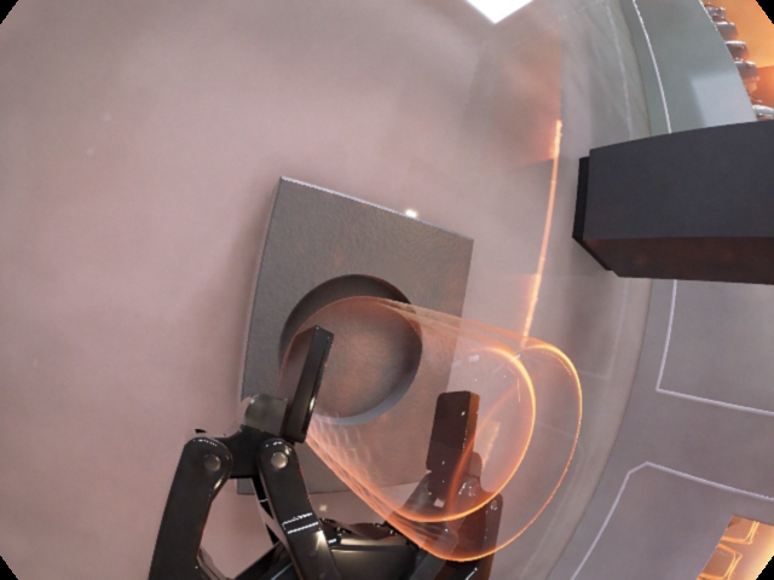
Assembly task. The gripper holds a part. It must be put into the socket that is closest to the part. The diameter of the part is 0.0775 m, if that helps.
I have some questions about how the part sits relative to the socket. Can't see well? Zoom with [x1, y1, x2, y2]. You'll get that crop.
[170, 150, 600, 580]
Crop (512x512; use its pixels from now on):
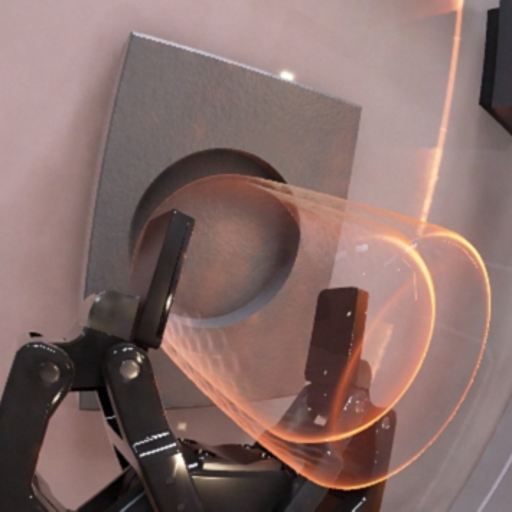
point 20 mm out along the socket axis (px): [243, 254]
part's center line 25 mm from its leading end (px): [258, 290]
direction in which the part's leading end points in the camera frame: [-0.49, -0.01, 0.87]
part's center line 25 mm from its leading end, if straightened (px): [258, 293]
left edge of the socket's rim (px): [128, 252]
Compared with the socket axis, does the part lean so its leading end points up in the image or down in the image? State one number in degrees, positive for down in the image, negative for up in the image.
2
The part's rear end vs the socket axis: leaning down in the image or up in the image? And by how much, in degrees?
2 degrees up
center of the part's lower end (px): [227, 271]
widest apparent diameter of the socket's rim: 184 px
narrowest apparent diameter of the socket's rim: 166 px
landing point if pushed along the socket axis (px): [215, 262]
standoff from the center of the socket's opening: 13.2 mm
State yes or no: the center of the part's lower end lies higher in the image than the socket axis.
no
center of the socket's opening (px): [222, 242]
